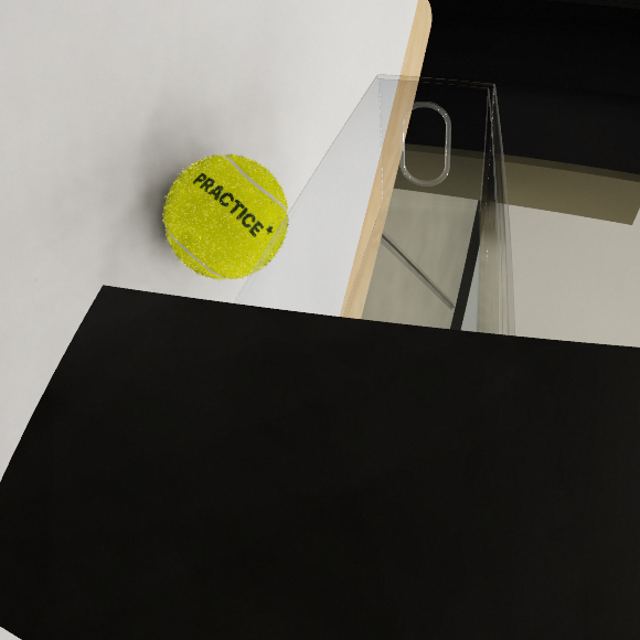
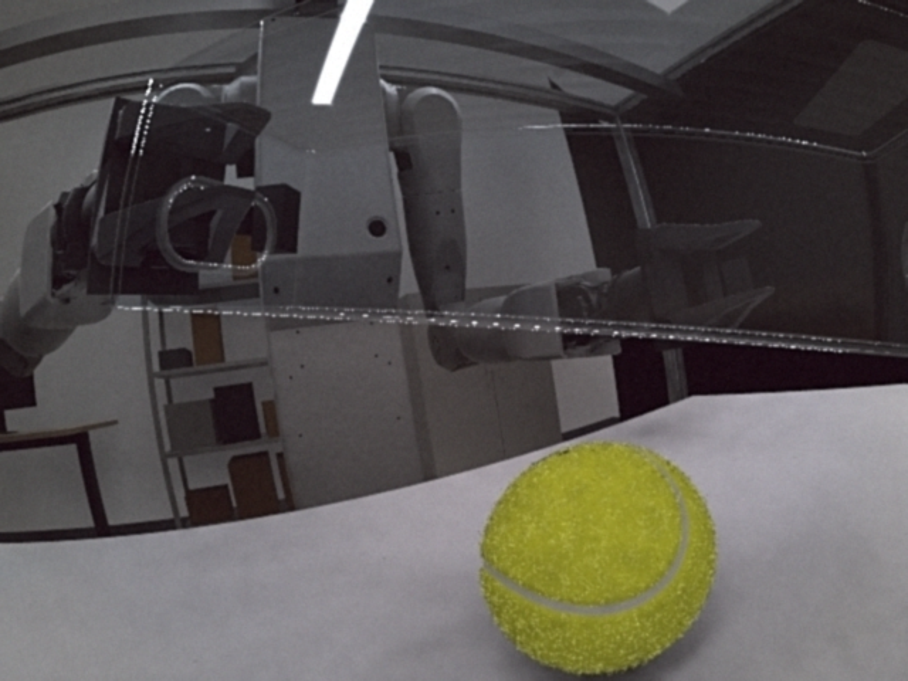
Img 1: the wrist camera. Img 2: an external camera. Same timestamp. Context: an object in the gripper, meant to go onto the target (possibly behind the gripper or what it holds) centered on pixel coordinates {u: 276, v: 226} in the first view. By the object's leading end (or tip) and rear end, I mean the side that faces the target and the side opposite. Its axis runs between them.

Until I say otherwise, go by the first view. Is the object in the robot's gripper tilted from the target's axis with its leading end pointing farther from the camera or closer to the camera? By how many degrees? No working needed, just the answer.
closer, 13°

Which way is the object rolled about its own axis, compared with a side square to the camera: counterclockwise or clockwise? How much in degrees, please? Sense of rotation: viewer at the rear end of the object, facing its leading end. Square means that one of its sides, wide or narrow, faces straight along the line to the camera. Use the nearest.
counterclockwise, 33°

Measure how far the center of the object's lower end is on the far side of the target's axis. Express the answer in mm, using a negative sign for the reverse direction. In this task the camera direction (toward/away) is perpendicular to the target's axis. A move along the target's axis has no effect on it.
+2

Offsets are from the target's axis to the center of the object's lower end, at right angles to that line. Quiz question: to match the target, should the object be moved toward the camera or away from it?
Toward it

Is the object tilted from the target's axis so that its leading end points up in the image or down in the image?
down

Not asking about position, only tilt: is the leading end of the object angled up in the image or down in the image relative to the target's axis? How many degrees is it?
down, 5°
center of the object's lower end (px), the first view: (336, 241)
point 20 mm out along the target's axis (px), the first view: (311, 232)
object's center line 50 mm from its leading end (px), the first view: (443, 250)
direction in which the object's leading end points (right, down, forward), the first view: [-0.97, -0.09, 0.23]
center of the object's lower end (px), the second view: (567, 324)
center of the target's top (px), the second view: (585, 449)
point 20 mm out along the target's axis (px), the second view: (575, 374)
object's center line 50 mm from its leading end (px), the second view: (570, 135)
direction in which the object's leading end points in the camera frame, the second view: [-0.04, 1.00, 0.07]
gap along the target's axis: 33 mm
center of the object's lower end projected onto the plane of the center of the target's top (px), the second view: (586, 452)
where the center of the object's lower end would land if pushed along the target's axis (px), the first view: (278, 231)
